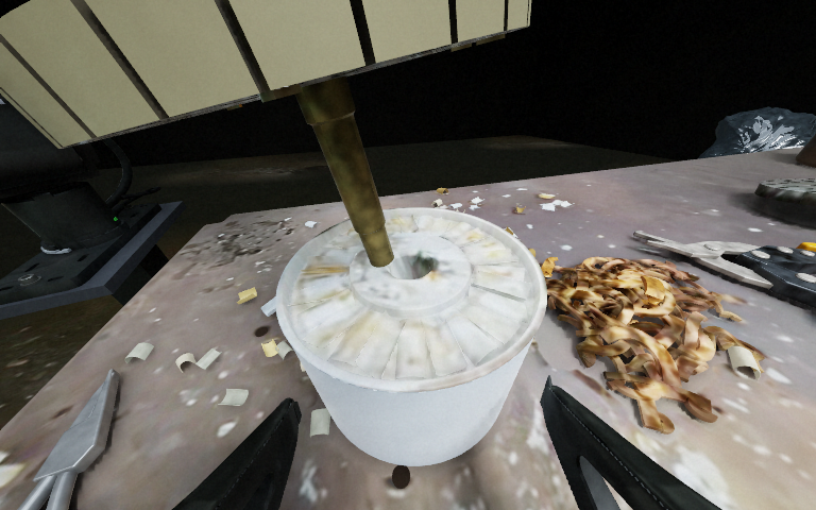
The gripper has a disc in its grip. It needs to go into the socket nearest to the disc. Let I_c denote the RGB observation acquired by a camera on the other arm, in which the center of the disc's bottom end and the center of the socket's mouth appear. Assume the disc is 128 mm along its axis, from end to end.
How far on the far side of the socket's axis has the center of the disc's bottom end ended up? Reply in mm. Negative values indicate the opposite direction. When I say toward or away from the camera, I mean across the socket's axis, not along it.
1
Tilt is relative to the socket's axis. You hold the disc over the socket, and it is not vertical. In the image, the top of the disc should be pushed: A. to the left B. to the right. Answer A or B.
B
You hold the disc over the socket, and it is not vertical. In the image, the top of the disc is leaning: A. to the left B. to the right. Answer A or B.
A
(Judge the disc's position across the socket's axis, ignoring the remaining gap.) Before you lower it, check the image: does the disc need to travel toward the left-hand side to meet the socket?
No
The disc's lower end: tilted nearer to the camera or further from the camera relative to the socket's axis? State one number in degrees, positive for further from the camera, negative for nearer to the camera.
1
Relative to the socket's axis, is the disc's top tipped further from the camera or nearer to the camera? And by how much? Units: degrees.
nearer, 1°
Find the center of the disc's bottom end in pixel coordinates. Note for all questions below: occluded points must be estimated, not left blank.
(382, 259)
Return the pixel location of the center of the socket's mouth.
(409, 263)
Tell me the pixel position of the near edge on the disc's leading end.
(382, 267)
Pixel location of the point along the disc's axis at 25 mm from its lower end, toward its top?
(368, 219)
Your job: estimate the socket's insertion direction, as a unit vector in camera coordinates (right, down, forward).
[0.04, 0.80, 0.59]
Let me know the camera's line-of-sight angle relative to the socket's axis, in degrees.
52°
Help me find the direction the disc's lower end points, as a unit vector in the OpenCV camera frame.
[0.20, 0.76, 0.61]
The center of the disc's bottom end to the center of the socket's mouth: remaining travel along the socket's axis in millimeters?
3 mm
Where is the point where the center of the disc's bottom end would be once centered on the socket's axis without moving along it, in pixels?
(409, 258)
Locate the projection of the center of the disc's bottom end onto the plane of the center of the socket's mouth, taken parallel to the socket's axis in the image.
(382, 264)
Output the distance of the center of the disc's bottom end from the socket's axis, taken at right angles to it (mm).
14 mm
